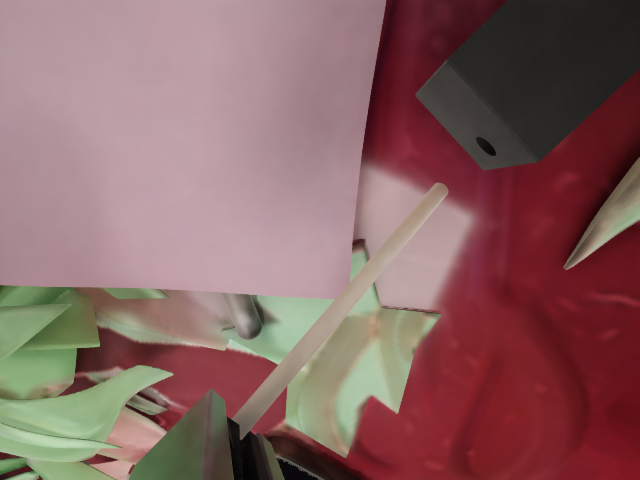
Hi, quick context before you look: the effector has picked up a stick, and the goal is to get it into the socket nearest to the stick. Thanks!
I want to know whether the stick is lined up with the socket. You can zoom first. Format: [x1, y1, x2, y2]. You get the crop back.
[340, 80, 530, 270]
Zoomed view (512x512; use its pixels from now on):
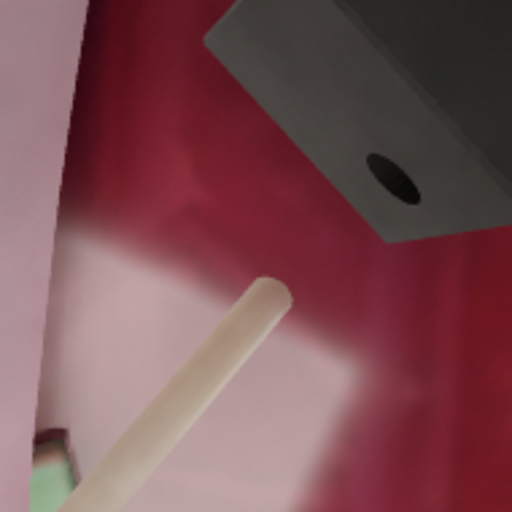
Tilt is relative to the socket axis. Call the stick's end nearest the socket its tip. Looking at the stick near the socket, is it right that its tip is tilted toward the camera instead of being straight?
No
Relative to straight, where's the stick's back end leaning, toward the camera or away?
It's leaning toward the camera.
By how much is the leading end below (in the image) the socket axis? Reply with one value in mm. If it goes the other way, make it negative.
0
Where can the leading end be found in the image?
[275, 291]
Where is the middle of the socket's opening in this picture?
[393, 179]
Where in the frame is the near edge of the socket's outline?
[402, 170]
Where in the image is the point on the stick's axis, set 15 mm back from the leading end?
[186, 395]
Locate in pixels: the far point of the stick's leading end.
[266, 300]
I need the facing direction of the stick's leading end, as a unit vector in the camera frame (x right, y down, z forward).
[0.64, -0.68, 0.36]
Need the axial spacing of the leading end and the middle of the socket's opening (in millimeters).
15
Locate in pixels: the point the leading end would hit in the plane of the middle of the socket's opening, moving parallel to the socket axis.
[392, 180]
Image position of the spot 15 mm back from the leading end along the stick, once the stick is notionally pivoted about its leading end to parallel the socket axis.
[160, 398]
